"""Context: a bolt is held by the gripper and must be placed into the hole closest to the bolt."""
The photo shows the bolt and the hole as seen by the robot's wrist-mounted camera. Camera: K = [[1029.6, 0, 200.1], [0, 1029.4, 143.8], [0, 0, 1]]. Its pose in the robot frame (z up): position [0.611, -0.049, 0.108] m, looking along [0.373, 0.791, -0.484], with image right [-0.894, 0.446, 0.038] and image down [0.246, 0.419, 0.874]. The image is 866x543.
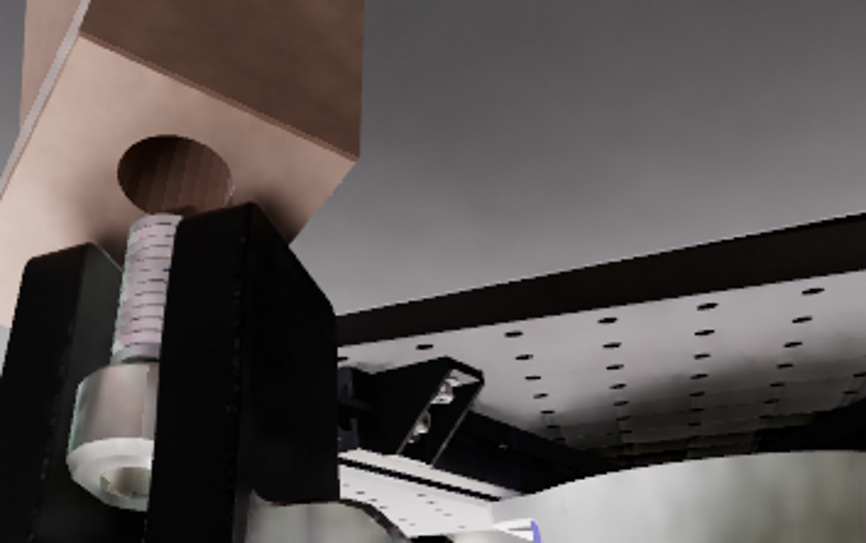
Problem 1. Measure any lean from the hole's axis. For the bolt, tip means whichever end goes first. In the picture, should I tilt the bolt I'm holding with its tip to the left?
No

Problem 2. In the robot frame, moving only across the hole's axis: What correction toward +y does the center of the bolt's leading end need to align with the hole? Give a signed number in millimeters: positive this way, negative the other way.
-5.4

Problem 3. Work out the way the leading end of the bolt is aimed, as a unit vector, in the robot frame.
[0.00, 0.24, -0.97]

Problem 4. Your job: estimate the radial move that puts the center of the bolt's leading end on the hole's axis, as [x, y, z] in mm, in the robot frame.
[-3.5, -5.4, -2.3]

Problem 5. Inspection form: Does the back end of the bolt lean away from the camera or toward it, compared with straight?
The back end leans 7° away from the camera.

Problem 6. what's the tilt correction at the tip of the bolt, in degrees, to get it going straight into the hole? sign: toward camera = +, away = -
-7°

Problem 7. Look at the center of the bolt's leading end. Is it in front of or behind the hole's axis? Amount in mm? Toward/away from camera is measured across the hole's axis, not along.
behind, 6.8 mm

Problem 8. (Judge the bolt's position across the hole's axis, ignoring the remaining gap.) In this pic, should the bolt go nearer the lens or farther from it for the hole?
Nearer

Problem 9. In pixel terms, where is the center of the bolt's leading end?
[168, 238]

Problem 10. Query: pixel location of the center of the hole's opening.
[174, 180]

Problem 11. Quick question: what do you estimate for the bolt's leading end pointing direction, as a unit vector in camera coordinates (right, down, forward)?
[0.07, -0.75, 0.66]

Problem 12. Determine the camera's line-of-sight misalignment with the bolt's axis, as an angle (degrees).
54°

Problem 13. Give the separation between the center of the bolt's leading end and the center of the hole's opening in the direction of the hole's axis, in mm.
1.0 mm

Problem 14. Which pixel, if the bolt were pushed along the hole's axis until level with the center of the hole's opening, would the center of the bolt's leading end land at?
[170, 230]

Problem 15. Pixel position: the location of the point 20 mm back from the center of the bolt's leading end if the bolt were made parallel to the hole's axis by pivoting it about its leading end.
[129, 410]
